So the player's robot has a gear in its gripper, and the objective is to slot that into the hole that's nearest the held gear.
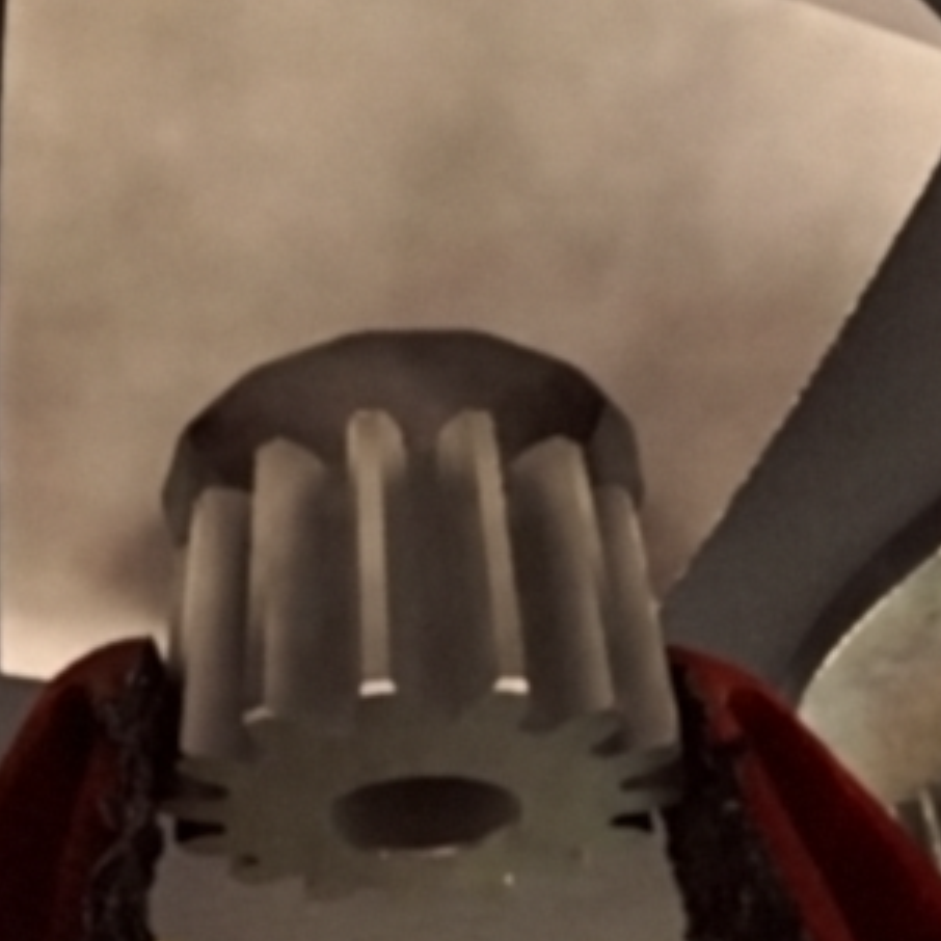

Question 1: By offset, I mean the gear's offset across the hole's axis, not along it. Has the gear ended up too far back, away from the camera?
Yes
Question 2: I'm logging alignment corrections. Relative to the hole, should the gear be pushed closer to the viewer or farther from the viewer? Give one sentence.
It should be pushed closer to the viewer.
